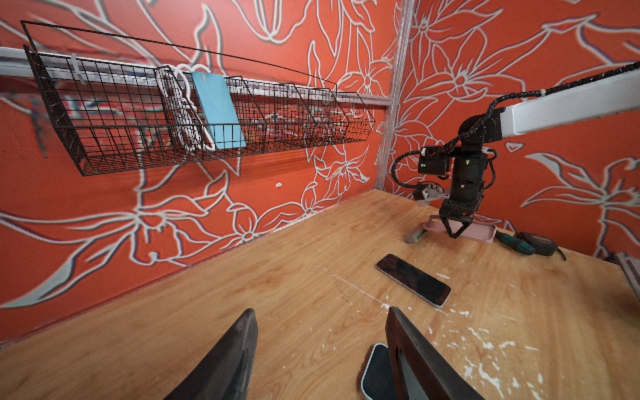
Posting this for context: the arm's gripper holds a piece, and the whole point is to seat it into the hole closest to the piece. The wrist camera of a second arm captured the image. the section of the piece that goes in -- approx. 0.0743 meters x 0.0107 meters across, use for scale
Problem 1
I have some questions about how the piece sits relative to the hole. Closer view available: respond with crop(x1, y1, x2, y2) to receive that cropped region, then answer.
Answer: crop(400, 170, 510, 280)
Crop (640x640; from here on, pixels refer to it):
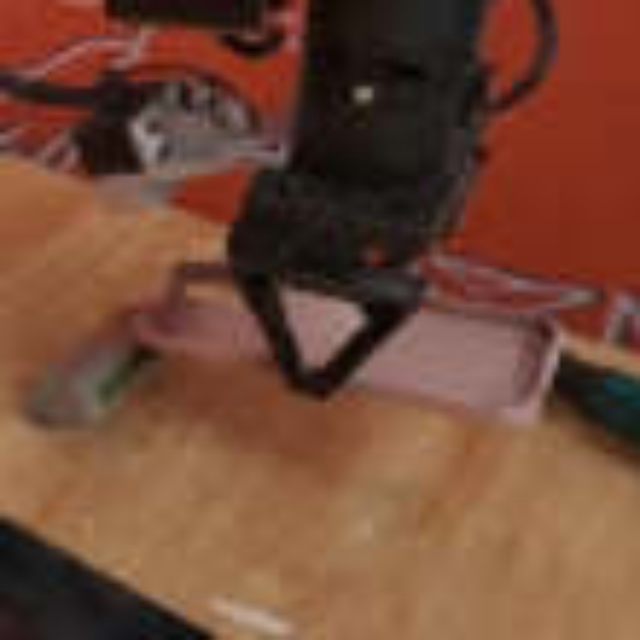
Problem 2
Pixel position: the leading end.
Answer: (154, 298)
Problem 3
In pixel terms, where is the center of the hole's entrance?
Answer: (128, 369)
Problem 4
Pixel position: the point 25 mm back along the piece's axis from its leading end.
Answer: (209, 309)
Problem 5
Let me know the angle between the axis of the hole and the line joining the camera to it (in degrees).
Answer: 65.3
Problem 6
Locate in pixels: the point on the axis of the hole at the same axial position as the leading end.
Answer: (155, 368)
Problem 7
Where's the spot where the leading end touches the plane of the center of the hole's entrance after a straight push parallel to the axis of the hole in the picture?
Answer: (128, 300)
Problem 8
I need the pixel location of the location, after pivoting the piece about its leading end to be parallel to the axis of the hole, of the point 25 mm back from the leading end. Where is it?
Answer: (207, 294)
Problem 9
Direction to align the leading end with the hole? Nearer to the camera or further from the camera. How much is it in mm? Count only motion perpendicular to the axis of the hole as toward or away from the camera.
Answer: Hard to tell from this view: probably between 30.0 mm nearer and 3.0 mm nearer. I'd look again from closer, or from another side.
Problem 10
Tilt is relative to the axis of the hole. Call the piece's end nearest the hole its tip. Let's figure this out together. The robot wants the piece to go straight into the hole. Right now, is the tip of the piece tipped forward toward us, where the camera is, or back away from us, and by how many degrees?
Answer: Forward toward us, 5.0 degrees.
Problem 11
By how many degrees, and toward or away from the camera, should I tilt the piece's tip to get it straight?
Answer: 5.0 degrees, away from the camera.
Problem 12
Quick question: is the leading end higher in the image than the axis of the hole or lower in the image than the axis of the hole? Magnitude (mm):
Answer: Can't tell exactly from this view: somewhere between 40.0 mm higher and 27.0 mm higher. I'd look again from closer, or from another side.
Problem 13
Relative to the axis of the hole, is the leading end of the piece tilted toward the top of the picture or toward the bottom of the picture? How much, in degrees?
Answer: 16.8 deg up
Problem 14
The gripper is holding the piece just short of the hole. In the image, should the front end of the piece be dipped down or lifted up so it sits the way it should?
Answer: down
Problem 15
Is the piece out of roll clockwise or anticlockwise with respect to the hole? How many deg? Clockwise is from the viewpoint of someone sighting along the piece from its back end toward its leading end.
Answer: 10.9 deg anticlockwise
